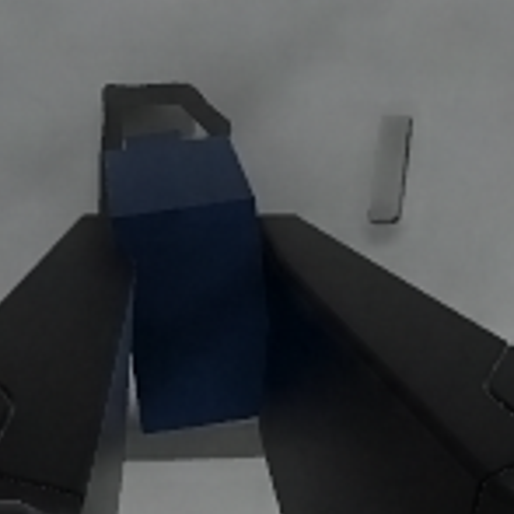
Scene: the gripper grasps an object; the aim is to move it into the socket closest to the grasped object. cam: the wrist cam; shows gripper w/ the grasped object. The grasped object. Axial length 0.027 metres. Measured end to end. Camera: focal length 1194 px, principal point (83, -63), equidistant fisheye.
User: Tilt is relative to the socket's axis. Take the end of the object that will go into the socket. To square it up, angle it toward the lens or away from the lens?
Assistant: Toward the lens
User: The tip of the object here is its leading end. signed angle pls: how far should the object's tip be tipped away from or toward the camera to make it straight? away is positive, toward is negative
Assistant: -3°
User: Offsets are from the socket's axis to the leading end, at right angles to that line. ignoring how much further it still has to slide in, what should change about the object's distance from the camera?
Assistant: make it farther
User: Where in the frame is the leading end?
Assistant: (169, 206)
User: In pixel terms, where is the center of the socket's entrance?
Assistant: (163, 178)
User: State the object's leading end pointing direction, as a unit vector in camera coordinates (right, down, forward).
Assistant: [-0.02, -0.15, 0.99]
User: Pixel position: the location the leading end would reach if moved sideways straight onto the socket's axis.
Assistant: (175, 227)
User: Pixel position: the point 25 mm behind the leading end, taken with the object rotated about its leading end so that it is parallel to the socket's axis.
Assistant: (198, 325)
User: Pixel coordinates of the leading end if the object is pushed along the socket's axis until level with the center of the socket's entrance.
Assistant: (157, 158)
